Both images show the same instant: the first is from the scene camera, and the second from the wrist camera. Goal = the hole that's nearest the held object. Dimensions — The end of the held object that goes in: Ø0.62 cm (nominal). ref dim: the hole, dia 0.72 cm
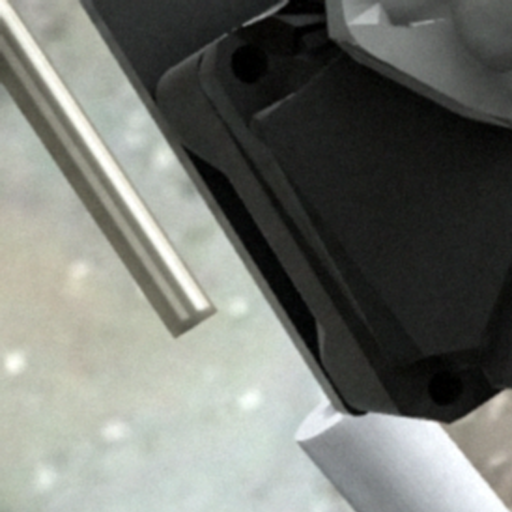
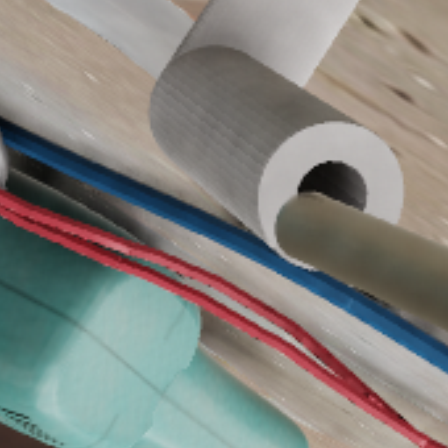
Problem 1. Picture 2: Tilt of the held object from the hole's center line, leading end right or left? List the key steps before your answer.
Leading end at [306, 225]
20 mm back along its center line: [424, 278]
If it were straight, that would be at [382, 286]
The difference has a component of 44.1 px right
At about 11.94 px/mm, that's 44.1 / 11.94 = 3.7 mm
Its tail end leans asin(3.7 / 20) = 11° that way, so its leading end points left
So: left
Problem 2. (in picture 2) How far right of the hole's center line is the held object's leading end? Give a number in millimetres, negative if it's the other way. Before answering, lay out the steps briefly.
Leading end at [306, 225], hole at [331, 197]
Gap along the axis ≈ 19.2 mm
Pushed straight in, it lands at [245, 177]
Its miss has a component of 85.8 px left
Scale that way ≈ 10.07 px/mm
Offset = 85.8 / 10.07 = 8.5 mm
So: -8.5
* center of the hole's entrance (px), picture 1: [341, 401]
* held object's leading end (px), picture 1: [196, 325]
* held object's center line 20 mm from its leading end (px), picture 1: [98, 179]
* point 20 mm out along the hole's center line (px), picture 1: [237, 275]
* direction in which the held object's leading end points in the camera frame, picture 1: [0.53, 0.82, 0.22]
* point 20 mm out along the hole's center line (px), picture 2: [402, 248]
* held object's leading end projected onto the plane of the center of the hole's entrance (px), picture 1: [300, 447]
